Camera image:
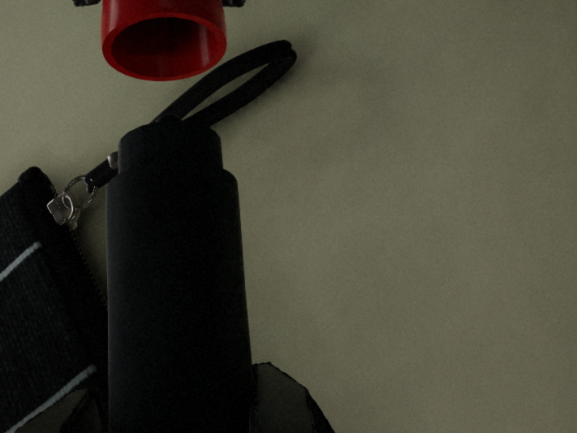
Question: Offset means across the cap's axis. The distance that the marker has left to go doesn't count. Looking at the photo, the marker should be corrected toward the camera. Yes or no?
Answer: Yes
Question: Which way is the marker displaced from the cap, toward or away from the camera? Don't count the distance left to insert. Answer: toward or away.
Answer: away
